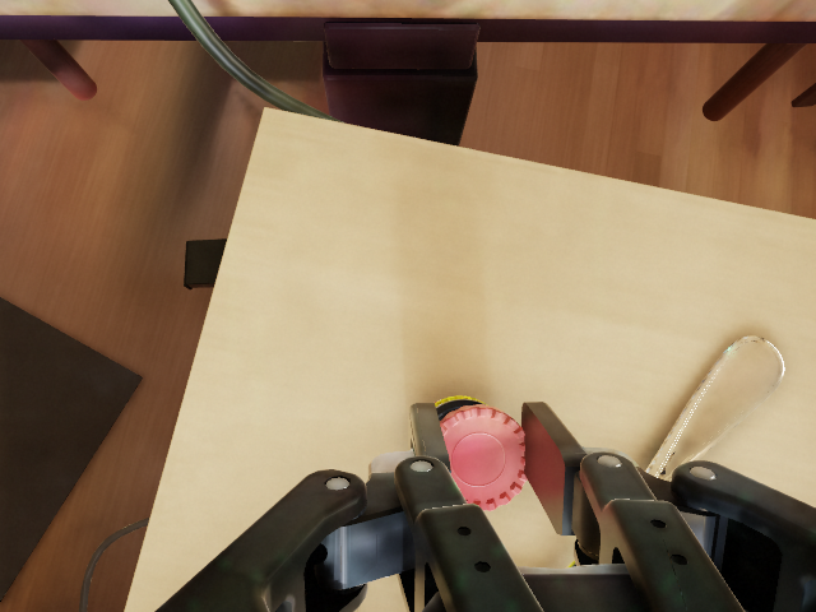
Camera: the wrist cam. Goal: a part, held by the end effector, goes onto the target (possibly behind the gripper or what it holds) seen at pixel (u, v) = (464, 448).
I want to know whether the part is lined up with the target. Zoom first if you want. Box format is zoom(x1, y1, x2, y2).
zoom(390, 340, 590, 540)
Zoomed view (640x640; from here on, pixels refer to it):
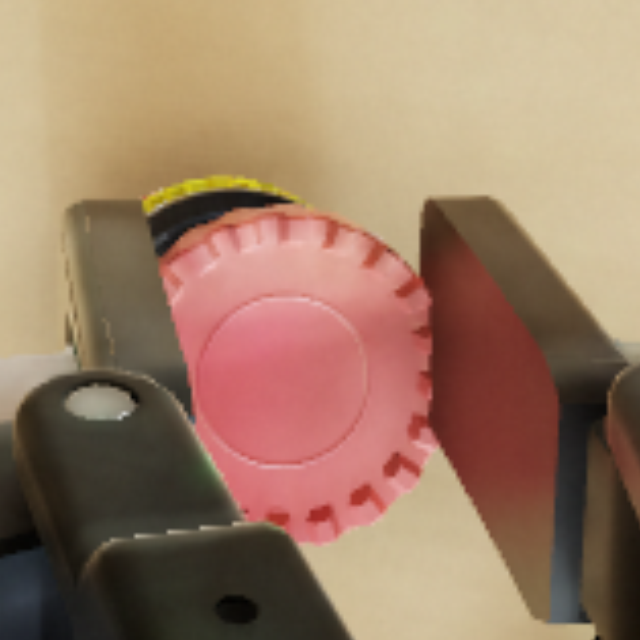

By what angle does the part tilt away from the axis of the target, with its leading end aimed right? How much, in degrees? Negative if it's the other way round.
-1

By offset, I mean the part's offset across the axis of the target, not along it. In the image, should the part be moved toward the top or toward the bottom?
Top

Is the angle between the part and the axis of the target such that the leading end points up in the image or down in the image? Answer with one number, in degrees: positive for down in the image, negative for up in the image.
-15

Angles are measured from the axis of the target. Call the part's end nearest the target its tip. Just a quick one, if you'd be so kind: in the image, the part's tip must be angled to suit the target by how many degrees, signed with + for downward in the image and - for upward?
+15°

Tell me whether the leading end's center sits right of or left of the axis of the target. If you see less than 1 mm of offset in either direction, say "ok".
Right

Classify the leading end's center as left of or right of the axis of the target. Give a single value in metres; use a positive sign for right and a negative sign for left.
0.0025
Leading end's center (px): (276, 366)
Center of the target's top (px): (237, 347)
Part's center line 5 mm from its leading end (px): (286, 384)
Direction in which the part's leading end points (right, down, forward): [-0.06, -0.06, 1.00]
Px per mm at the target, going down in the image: 10.2

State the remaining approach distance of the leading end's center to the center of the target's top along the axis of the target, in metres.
Hard to tell from nearly end-on: roughly 0.0000 to 0.0150 m. A side view would settle it.
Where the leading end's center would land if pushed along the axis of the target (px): (262, 361)
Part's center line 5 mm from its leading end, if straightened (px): (285, 370)
